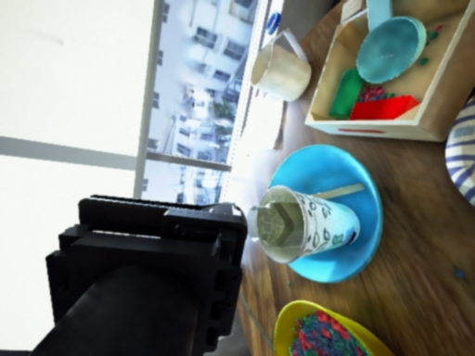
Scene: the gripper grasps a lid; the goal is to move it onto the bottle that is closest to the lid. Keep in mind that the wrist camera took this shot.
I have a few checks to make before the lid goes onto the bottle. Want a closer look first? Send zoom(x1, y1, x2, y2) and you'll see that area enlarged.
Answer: zoom(200, 180, 300, 280)
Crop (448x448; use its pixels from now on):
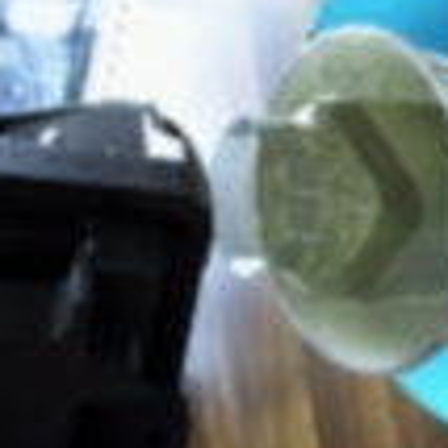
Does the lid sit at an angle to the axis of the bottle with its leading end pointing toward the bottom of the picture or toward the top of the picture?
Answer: up
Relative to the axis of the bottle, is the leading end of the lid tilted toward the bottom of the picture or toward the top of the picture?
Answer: up
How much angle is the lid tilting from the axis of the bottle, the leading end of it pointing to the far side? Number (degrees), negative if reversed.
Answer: 7.1
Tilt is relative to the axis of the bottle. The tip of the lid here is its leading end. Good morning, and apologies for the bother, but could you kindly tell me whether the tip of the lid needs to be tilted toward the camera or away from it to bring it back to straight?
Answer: Toward
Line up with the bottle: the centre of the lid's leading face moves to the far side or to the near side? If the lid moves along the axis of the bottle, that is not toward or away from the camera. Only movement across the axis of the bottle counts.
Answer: near side
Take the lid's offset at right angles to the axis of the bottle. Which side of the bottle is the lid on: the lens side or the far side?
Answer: the far side
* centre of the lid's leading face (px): x=160, y=201
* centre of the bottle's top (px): x=244, y=194
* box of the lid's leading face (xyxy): [116, 114, 214, 293]
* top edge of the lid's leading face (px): x=150, y=113
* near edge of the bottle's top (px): x=291, y=194
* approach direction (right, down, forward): [0.90, 0.13, 0.42]
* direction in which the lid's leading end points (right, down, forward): [0.83, 0.01, 0.56]
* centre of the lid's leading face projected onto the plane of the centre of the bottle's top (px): x=215, y=202
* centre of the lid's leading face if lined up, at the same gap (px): x=187, y=193
